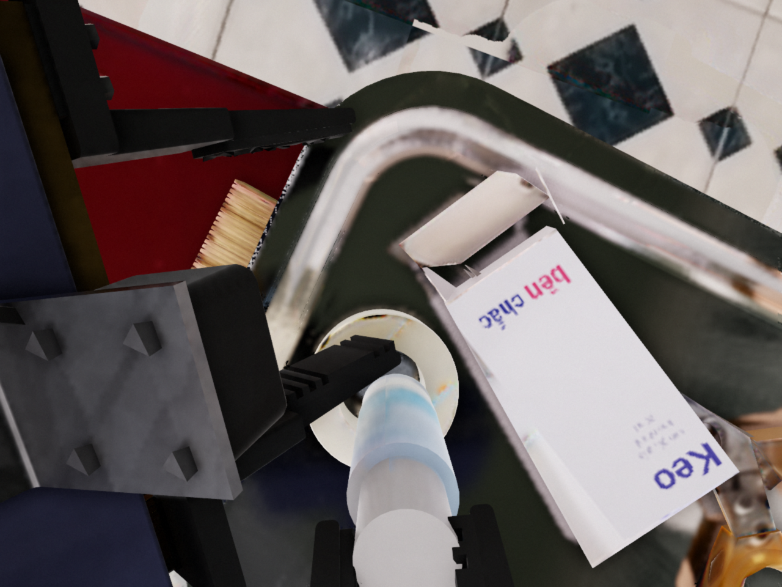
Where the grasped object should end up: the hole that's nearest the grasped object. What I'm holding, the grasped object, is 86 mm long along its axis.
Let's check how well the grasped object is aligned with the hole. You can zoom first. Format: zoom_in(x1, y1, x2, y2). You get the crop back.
zoom_in(330, 300, 550, 520)
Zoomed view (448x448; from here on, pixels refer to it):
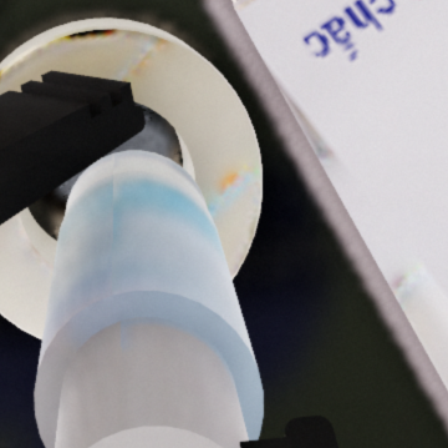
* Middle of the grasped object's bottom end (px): x=136, y=220
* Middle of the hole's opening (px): x=106, y=190
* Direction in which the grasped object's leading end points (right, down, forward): [-0.01, -0.07, 1.00]
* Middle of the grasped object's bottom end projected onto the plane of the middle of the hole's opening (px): x=135, y=216
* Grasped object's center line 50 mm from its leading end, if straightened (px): x=175, y=341
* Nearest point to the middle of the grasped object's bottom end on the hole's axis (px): x=107, y=194

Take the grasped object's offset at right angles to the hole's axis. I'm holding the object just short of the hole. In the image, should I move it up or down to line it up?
up

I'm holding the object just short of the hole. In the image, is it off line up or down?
down

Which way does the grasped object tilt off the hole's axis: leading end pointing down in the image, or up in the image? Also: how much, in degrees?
Up, 1°

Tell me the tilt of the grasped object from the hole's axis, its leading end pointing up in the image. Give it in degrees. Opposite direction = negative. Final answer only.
1

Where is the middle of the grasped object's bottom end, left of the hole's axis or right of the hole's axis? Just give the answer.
Right

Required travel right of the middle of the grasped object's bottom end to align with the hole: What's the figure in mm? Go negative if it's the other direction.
-4
